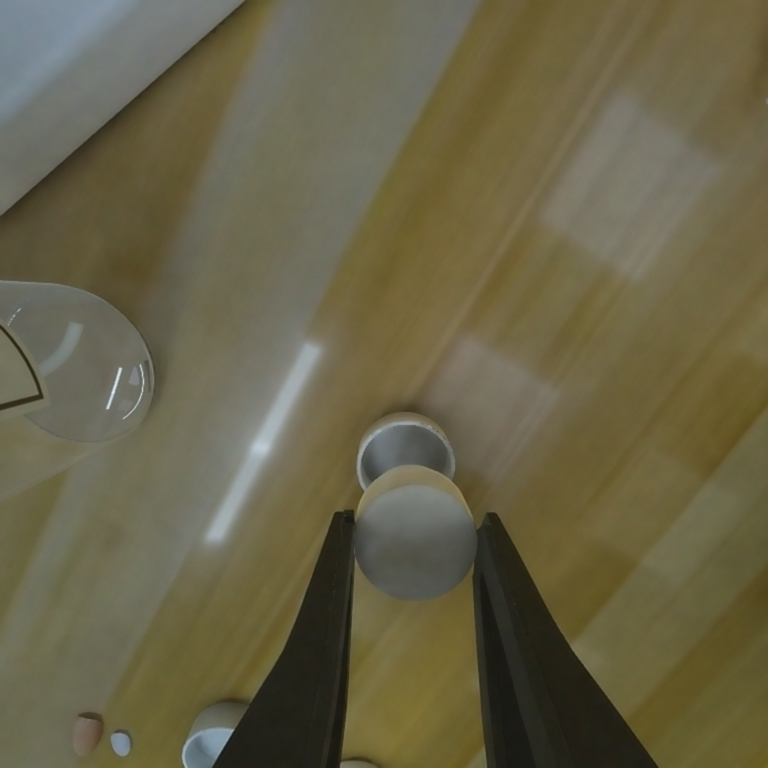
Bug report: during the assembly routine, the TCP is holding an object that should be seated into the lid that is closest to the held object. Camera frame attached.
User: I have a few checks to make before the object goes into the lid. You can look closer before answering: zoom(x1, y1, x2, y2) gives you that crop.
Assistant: zoom(320, 400, 530, 610)
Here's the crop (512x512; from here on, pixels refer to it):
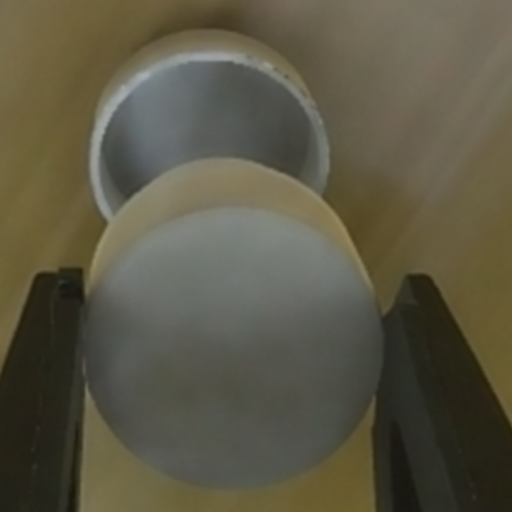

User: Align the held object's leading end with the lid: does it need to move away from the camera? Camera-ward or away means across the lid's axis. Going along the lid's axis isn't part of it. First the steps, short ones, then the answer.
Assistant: Leading end at x=221, y=262, lid at x=209, y=165
Gap along the axis ≈ 8.7 mm
Pushed straight in, it lands at x=216, y=229
Its miss has a component of 65.1 px away from the camera
Scale that way ≈ 6.49 px/mm
Offset = 65.1 / 6.49 = 10.0 mm
=> No

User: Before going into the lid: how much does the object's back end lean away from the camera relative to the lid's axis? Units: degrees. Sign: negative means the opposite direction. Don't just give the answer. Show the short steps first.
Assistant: If it were straight, the object would be seen about 31° from end-on
It's seen about 24° from end-on
Its back end leans 31 - 24 = 7° toward the camera, so its leading end points away from the camera
=> -7
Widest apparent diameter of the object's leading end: 216 px
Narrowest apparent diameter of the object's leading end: 205 px
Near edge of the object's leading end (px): x=206, y=158
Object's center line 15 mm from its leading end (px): x=228, y=314
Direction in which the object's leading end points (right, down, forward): [0.01, -0.12, 0.99]
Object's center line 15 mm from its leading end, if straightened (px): x=229, y=328
